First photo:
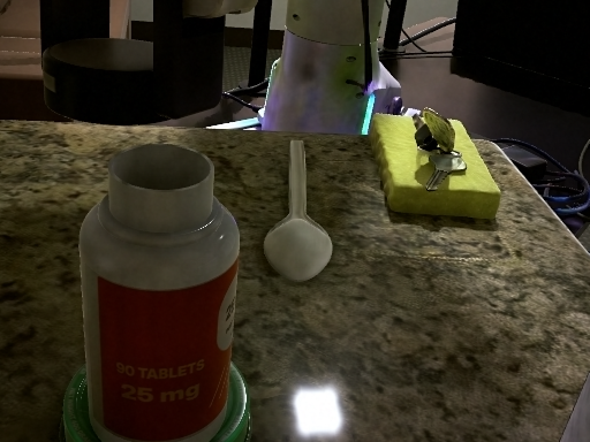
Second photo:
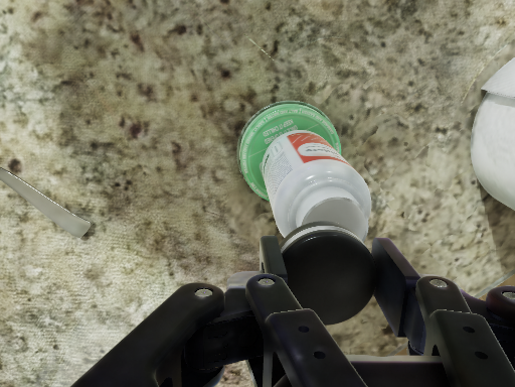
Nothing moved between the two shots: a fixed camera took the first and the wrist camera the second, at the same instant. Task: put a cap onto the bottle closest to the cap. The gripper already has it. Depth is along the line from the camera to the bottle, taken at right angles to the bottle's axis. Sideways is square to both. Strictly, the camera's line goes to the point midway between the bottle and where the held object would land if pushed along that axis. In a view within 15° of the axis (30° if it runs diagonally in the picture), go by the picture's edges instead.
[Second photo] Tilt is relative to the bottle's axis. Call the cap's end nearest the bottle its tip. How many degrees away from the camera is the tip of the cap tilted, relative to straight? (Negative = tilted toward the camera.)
5°
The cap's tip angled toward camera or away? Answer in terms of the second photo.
away
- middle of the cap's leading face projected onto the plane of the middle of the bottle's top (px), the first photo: [119, 162]
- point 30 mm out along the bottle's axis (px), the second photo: [354, 262]
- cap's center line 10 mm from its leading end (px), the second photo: [324, 276]
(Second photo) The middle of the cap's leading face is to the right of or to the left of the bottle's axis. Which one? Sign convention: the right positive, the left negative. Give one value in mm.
-13
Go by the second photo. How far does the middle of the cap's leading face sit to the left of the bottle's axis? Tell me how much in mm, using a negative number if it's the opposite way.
13
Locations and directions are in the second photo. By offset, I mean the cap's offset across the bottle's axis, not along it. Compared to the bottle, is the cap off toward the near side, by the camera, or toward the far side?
Toward the far side, 2 mm.
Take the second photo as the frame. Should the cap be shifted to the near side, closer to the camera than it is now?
Yes
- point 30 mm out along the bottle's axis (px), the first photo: [163, 71]
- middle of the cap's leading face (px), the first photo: [118, 103]
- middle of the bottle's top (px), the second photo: [334, 229]
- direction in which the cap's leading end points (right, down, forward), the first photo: [-0.10, 0.89, 0.44]
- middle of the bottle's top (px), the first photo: [161, 166]
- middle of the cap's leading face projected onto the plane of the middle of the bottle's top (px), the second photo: [311, 244]
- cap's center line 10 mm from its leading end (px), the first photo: [117, 68]
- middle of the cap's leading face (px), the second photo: [320, 265]
